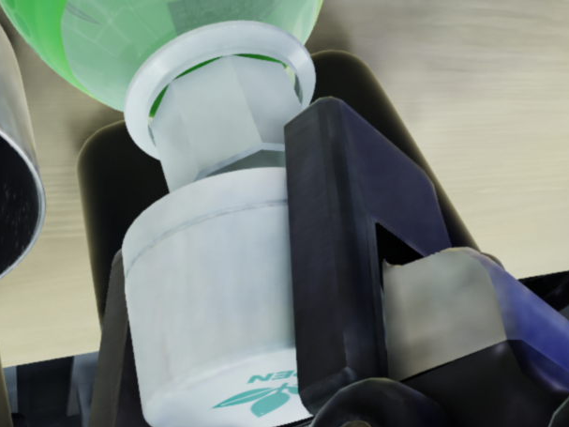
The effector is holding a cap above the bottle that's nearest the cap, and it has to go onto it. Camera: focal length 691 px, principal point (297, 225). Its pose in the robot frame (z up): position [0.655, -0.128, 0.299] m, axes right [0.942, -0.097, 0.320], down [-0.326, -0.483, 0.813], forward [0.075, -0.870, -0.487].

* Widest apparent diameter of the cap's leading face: 236 px
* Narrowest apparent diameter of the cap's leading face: 117 px
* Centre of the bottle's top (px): (257, 195)
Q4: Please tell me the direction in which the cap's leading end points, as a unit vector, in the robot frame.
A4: [0.09, 0.01, -1.00]
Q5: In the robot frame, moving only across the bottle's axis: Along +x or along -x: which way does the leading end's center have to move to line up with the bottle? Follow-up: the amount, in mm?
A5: 4 mm +x
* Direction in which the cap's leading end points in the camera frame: [-0.23, -0.84, 0.48]
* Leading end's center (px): (240, 236)
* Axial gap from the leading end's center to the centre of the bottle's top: 12 mm
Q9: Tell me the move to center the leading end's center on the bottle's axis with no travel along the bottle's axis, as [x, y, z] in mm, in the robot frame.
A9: [4.2, -11.5, 0.0]
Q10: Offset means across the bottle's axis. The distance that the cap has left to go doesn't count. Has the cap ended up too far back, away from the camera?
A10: No
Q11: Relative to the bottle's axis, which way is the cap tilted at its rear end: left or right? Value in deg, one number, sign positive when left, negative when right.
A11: 5
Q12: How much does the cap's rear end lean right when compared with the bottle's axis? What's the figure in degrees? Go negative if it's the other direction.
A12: -5
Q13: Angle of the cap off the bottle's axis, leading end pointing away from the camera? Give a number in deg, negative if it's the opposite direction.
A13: -1
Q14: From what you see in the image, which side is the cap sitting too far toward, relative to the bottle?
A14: The left
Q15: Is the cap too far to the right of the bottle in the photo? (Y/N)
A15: N
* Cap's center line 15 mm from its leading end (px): (266, 347)
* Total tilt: 5°
